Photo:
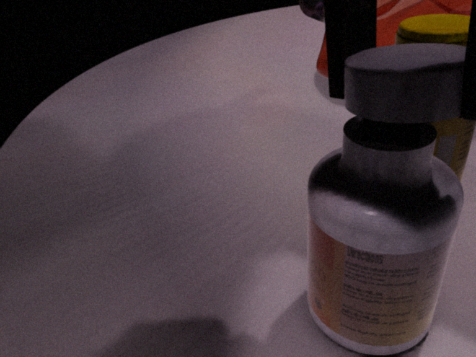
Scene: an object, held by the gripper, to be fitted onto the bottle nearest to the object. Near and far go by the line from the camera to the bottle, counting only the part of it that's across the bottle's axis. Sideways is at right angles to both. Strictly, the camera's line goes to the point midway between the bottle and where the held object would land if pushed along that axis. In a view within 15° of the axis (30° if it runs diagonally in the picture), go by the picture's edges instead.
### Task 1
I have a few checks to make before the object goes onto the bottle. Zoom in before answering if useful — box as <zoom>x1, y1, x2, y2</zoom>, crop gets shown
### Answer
<zoom>236, 0, 476, 240</zoom>
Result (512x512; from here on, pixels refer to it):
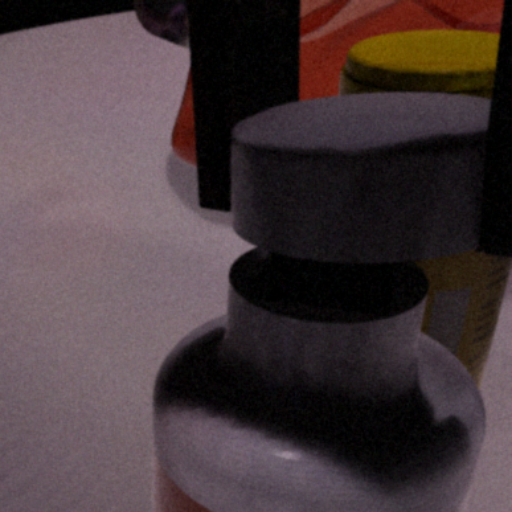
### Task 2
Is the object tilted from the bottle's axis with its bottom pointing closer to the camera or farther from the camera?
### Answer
closer
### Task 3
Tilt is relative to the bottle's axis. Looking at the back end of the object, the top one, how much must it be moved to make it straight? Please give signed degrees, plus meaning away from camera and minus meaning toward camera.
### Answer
-4°
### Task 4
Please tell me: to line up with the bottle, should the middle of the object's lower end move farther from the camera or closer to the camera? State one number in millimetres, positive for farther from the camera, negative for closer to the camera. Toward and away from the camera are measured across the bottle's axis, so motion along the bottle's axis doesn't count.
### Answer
2.5
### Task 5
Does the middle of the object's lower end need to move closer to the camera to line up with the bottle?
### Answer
no
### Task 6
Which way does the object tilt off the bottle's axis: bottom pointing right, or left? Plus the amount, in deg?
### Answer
right, 4°
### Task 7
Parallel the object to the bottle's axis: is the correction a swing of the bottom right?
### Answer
no
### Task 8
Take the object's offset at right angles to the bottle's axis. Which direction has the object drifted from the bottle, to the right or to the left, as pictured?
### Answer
It has drifted to the right.
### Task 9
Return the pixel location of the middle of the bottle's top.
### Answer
(325, 276)
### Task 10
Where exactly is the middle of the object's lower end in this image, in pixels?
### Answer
(363, 216)
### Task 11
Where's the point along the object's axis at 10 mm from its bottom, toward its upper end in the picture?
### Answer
(368, 150)
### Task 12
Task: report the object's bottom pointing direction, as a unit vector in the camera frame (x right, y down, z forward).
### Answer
[0.12, 0.88, 0.46]
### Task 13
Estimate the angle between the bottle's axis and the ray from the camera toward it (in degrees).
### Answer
63°
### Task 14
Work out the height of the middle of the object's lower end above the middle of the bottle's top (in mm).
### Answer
11.9 mm
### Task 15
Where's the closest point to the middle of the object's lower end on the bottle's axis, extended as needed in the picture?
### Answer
(334, 208)
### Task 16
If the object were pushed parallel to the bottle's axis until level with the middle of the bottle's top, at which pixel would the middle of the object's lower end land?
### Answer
(353, 285)
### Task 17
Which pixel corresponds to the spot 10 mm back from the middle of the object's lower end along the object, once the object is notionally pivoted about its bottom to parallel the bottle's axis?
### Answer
(373, 152)
